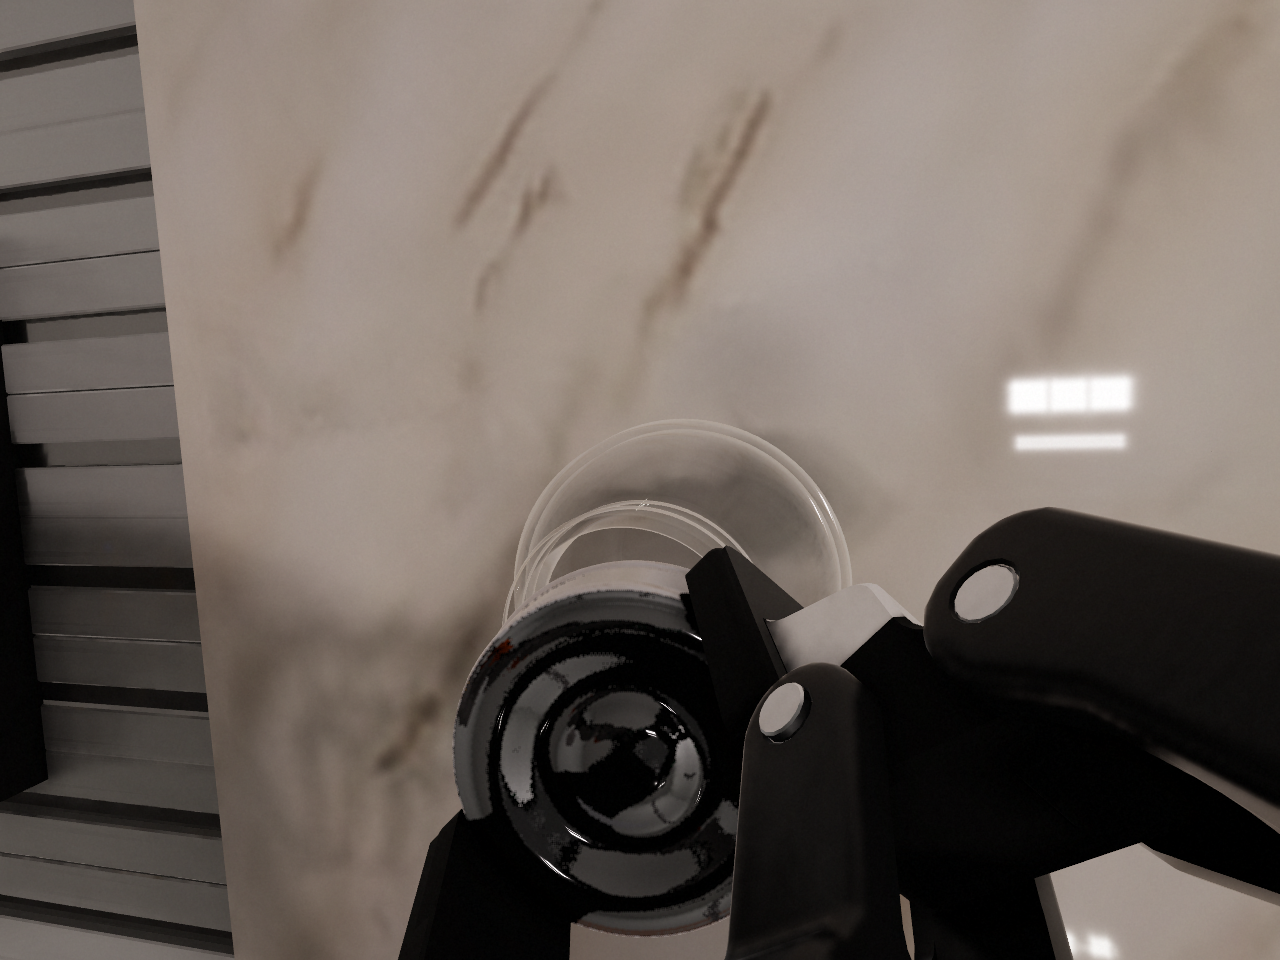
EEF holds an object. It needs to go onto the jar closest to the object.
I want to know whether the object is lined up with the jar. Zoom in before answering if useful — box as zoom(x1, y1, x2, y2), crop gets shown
zoom(450, 350, 1060, 960)
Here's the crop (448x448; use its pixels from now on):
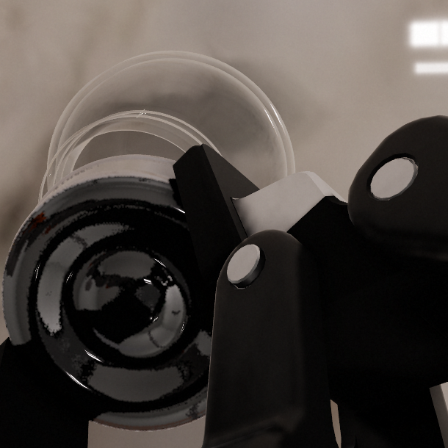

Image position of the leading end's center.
(139, 276)

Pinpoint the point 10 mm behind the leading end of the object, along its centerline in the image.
(132, 298)

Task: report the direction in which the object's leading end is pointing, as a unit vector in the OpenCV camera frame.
[0.14, -0.11, 0.98]

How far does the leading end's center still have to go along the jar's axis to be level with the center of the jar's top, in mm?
13.9 mm

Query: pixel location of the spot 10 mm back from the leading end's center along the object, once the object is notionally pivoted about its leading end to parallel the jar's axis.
(126, 297)

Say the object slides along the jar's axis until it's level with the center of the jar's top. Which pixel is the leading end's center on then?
(154, 252)

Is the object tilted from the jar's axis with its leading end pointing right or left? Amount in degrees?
6 degrees left

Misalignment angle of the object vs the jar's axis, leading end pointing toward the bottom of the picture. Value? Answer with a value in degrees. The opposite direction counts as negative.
0

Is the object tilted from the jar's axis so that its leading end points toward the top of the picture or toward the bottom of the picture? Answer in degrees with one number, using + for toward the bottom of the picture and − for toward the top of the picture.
0

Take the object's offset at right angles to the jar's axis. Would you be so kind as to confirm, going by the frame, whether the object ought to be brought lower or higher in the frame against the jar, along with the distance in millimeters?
Higher, 7.2 mm

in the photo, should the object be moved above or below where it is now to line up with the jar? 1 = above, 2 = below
1
